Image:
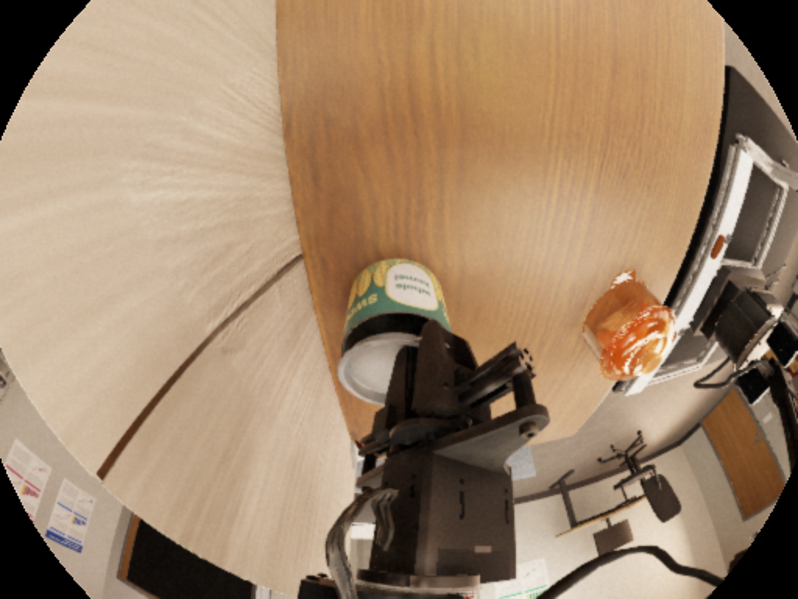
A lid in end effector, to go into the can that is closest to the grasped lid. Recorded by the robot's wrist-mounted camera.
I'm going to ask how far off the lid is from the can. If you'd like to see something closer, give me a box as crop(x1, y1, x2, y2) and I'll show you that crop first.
crop(300, 230, 500, 430)
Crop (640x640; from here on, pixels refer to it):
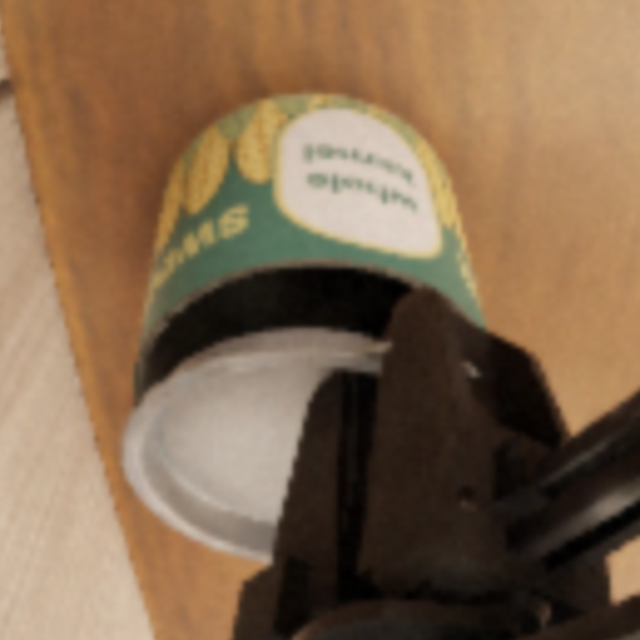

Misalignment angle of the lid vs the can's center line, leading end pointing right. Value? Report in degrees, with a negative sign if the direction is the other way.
+4

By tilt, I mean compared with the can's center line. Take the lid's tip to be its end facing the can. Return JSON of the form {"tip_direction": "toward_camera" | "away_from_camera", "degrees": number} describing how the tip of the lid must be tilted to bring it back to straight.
{"tip_direction": "away_from_camera", "degrees": 4}

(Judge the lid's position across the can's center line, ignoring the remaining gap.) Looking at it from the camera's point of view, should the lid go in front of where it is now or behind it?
front

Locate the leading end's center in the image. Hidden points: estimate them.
(315, 439)

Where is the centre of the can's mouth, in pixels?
(315, 399)

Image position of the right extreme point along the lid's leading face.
(481, 441)

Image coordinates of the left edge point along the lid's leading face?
(151, 433)

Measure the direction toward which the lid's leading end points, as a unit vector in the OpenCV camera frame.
[0.04, -0.66, 0.75]

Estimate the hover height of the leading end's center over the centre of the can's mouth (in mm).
5.6

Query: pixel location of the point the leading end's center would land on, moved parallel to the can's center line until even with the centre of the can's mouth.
(314, 416)
